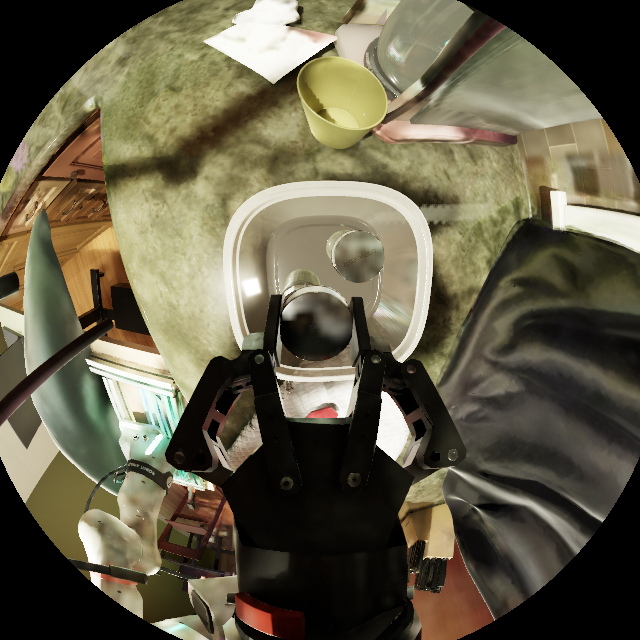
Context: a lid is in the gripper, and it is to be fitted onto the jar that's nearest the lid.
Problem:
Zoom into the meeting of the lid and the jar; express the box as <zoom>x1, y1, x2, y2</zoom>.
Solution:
<zoom>230, 240, 390, 400</zoom>
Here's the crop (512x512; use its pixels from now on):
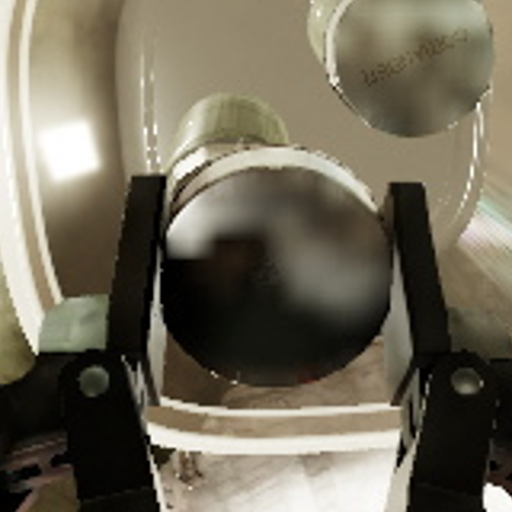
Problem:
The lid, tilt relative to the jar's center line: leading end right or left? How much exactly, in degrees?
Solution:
right, 1°
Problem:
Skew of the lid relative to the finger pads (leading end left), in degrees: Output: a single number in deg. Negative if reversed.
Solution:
-1
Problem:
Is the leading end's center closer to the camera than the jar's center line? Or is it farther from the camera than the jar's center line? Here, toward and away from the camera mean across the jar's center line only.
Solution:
closer
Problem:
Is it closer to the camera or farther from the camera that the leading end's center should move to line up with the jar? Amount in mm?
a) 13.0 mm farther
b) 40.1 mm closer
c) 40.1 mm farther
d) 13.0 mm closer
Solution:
a
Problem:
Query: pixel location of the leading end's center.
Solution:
(273, 255)
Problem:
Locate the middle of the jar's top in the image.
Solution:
(227, 220)
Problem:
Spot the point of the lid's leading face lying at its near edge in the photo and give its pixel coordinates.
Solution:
(274, 142)
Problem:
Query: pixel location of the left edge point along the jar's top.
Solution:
(157, 221)
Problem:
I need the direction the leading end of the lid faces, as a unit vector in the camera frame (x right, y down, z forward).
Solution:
[-0.04, -0.35, 0.93]
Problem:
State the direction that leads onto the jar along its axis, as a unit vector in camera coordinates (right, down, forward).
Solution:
[-0.05, -0.38, 0.92]
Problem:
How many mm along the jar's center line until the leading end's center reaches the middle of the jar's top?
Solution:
Hard to tell from this far: about 49 to 70 mm. A closer look would settle it.
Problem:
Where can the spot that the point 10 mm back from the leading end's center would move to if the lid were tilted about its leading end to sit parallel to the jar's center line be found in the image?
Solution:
(275, 276)
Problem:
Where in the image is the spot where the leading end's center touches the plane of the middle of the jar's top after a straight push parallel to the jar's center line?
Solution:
(265, 173)
